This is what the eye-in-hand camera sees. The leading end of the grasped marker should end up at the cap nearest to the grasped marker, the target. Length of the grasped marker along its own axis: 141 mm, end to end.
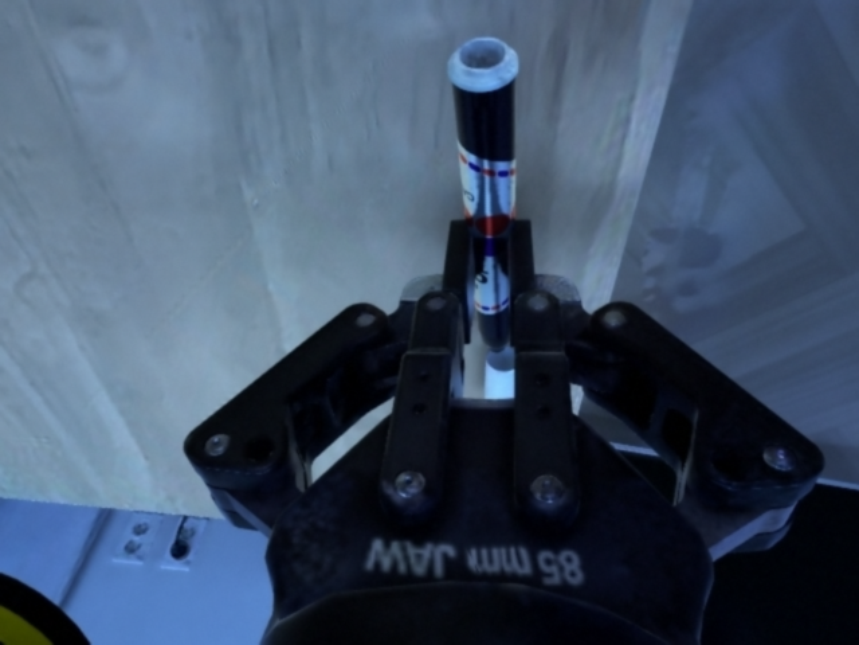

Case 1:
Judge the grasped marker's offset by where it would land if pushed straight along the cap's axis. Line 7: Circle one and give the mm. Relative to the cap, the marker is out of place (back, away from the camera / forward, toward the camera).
Back, away from the camera, 2.3 mm
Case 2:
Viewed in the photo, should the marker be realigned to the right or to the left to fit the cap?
Right
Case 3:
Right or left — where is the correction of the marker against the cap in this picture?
Right
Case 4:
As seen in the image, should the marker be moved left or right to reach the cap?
Right
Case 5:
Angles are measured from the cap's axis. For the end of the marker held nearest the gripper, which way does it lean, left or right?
left
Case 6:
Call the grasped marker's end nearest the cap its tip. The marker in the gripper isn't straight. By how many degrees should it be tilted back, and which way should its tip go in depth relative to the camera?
14°, tip toward the camera
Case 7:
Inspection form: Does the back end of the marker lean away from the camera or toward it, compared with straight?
The back end leans 14° toward the camera.
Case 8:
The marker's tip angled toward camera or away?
away
